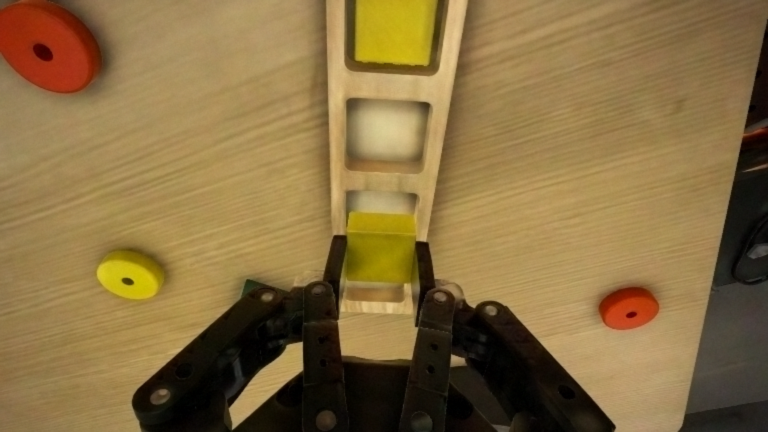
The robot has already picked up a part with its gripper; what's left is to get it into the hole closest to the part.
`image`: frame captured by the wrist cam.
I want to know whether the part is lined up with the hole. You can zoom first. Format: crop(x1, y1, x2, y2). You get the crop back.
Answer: crop(310, 130, 470, 290)
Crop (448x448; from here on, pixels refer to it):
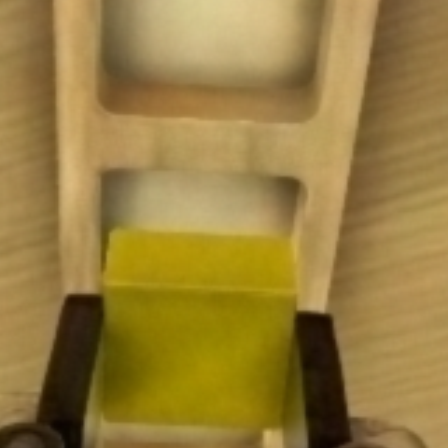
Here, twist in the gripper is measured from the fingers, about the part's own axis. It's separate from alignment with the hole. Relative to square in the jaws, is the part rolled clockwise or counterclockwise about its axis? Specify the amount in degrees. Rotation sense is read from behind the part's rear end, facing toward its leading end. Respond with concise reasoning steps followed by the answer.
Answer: Across its leading end, its midline runs from [109, 297] to [286, 305]
Square in the fingers, that would run from [109, 296] to [286, 307]
So it's rolled about 1° counterclockwise
So: counterclockwise, 1°
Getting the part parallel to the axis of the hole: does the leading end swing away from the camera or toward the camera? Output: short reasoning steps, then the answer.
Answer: If it were straight, the part would be seen about 43° from end-on
It's seen about 38° from end-on
Its rear end leans 43 - 38 = 5° toward the camera, so its leading end points away from the camera
So: toward
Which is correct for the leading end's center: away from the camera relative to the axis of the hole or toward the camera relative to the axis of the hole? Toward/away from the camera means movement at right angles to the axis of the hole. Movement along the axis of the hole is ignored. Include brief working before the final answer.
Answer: Leading end at [198, 301], hole at [197, 253]
Gap along the axis ≈ 19.5 mm
Pushed straight in, it lands at [198, 232]
Its miss has a component of 20.6 px toward the camera
Scale that way ≈ 3.94 px/mm
Offset = 20.6 / 3.94 = 5.2 mm
So: toward
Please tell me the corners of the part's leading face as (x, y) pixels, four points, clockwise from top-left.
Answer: [110, 226], [294, 235], [278, 371], [109, 363]
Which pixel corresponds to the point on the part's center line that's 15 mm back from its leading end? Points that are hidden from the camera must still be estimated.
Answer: [196, 355]
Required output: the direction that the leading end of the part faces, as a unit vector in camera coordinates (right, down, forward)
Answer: [0.01, -0.57, 0.82]
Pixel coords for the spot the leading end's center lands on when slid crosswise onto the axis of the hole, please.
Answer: [197, 322]
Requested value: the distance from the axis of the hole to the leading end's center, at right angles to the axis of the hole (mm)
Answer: 5.2 mm
